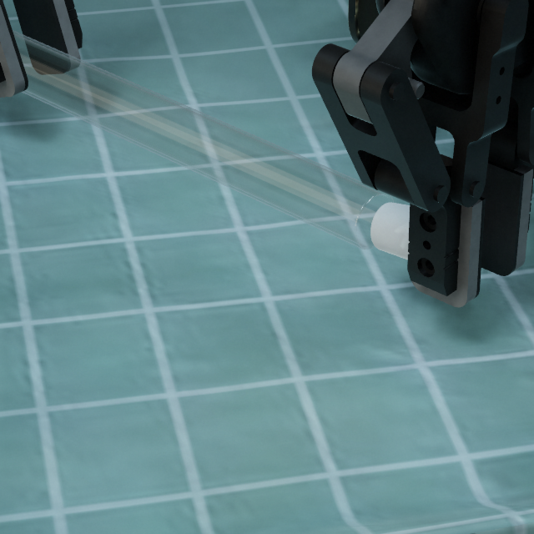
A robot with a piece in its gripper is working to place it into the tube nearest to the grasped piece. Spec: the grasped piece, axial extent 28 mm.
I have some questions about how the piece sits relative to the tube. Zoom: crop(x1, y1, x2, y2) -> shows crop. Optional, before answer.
crop(340, 180, 440, 280)
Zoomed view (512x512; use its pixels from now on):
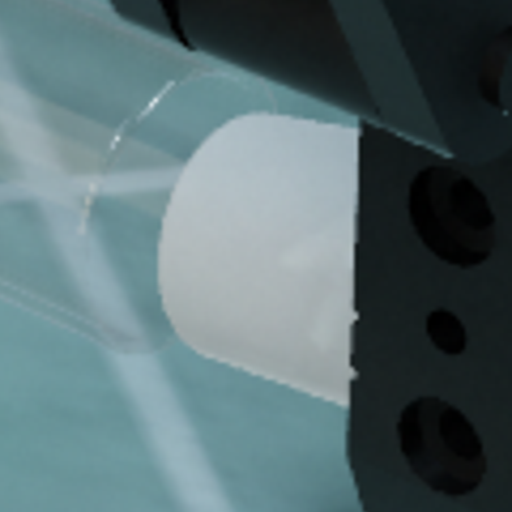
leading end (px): (232, 233)
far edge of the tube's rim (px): (255, 242)
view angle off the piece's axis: 54 deg
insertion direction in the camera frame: [-0.73, -0.35, 0.58]
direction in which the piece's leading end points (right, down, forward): [-0.74, -0.22, 0.63]
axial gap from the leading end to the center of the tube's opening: 0.0022 m
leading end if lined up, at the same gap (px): (209, 222)
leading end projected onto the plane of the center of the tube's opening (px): (206, 221)

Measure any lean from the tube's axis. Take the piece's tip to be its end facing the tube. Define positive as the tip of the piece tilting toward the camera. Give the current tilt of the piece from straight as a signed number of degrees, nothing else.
-4

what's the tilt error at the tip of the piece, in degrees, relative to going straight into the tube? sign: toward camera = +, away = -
-4°

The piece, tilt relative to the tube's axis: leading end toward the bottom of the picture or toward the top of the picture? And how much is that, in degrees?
down, 7 deg

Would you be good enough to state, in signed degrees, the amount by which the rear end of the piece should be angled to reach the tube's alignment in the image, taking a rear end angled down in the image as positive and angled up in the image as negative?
+7°

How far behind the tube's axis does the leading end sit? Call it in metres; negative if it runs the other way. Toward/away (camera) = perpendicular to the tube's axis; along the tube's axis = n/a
0.0029

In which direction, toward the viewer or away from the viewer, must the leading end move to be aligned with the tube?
toward
